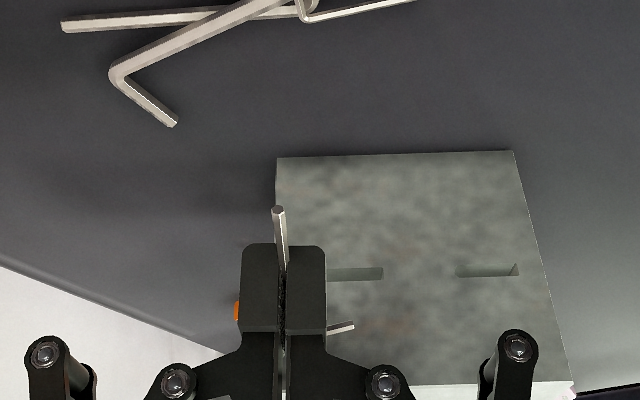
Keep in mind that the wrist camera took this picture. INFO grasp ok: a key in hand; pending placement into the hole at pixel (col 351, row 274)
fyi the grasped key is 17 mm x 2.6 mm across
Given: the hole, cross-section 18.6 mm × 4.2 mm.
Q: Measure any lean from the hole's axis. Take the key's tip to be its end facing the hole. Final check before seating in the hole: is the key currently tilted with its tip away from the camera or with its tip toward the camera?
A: It is tilted with its tip 5° toward the camera.
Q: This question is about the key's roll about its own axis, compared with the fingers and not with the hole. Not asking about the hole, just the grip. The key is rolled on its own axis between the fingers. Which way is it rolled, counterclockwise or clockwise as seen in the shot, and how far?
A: Counterclockwise, 14°
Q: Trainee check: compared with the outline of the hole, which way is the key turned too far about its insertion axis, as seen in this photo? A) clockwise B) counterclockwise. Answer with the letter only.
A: B
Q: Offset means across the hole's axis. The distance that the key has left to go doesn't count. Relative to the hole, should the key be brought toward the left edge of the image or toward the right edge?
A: It should be brought toward the right edge.
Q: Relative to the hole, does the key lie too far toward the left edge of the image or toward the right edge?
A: It lies too far toward the left edge.
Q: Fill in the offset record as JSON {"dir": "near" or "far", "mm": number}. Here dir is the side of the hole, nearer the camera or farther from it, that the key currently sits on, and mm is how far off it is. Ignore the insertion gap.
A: {"dir": "near", "mm": 21.8}
